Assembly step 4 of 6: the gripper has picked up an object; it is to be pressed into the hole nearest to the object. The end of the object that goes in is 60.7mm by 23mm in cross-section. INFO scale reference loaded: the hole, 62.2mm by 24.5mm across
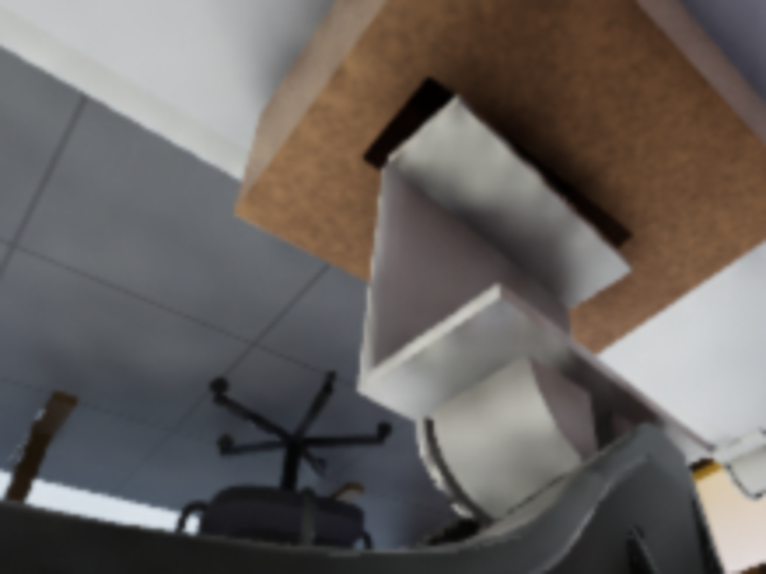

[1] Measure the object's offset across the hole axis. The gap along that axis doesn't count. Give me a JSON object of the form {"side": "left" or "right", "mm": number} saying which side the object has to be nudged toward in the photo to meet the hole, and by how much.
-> {"side": "left", "mm": 2}
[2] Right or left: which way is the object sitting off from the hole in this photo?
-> right
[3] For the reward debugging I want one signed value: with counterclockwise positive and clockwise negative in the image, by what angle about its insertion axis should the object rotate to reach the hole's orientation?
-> 6°
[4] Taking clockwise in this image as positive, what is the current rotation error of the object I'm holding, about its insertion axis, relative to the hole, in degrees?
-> +6°
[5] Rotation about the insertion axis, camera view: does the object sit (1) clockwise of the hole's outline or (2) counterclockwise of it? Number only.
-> 1
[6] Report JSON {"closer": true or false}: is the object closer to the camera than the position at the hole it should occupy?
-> {"closer": false}
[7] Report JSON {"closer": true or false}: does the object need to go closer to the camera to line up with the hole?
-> {"closer": true}
